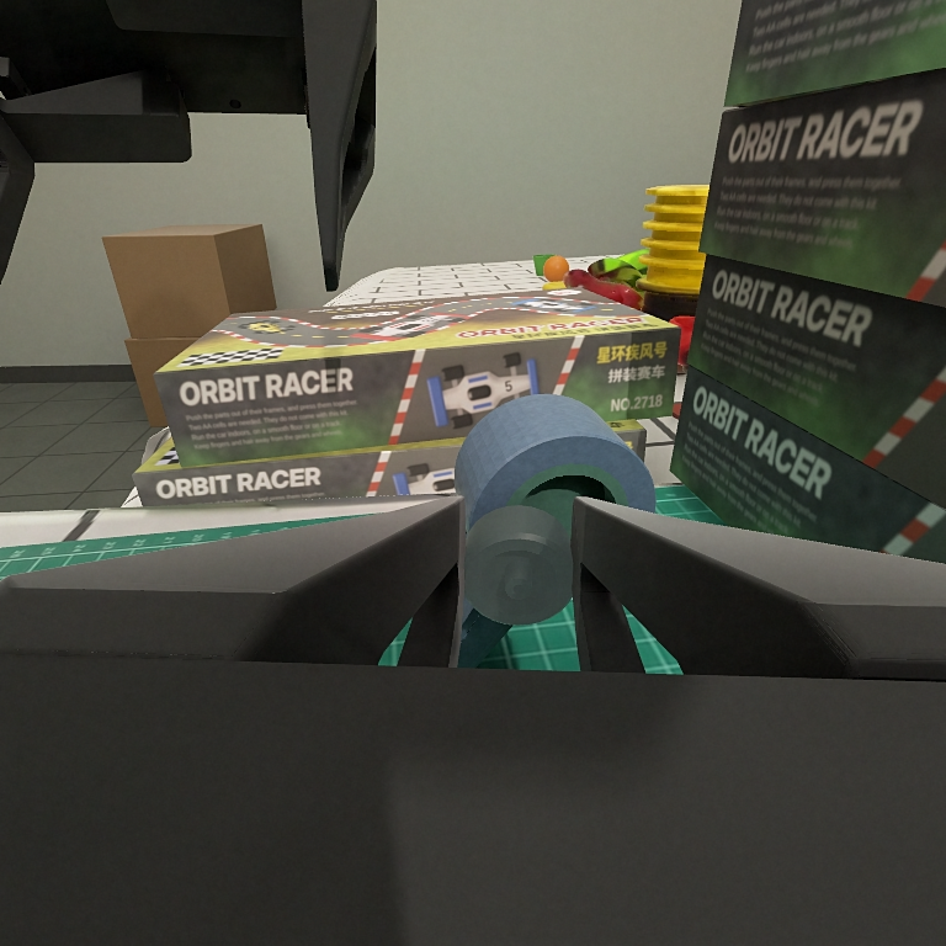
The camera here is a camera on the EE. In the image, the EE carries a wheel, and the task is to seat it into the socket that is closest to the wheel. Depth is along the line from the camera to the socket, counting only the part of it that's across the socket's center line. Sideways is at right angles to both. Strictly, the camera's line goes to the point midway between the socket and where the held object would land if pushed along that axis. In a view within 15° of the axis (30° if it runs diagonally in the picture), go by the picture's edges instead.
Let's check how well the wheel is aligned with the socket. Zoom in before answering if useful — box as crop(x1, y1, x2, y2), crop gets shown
crop(360, 350, 730, 720)
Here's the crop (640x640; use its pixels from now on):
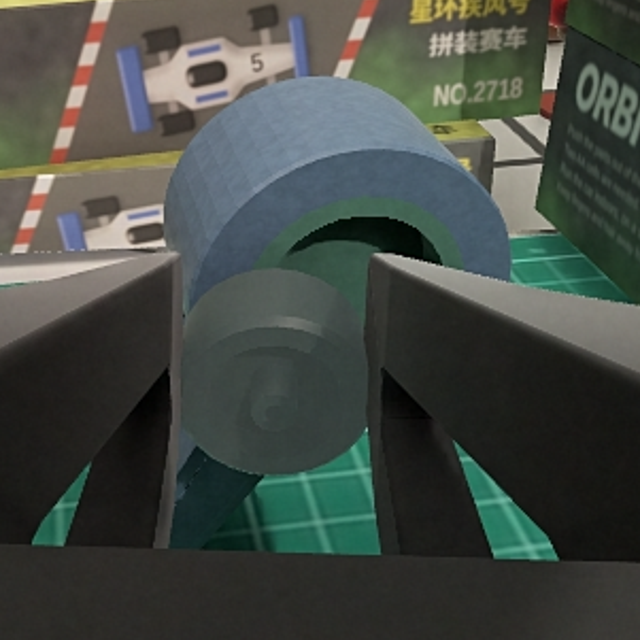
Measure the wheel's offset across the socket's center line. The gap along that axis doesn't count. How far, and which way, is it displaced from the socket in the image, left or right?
11 mm left
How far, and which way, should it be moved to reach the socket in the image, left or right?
11 mm right
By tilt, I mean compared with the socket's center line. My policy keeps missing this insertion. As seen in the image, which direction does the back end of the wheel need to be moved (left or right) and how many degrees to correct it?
Right, 11 degrees
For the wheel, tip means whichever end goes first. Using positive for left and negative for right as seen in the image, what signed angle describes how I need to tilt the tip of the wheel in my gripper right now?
11°
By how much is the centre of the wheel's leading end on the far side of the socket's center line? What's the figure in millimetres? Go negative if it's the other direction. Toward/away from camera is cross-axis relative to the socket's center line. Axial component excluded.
-6
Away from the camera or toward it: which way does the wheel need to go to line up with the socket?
away
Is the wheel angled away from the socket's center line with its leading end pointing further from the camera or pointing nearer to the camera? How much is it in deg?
further, 6°
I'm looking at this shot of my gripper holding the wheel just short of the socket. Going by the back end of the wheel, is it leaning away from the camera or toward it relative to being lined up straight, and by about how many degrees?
Toward the camera, 6°
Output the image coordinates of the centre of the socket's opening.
[354, 299]
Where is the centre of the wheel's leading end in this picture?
[273, 344]
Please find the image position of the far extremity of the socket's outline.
[384, 366]
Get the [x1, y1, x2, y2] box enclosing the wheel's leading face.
[181, 264, 365, 417]
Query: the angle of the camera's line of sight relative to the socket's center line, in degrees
37°
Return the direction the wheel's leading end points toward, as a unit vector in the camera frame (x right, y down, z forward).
[0.06, -0.45, 0.89]
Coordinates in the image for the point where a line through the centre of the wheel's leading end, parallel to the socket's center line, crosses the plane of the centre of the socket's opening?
[256, 302]
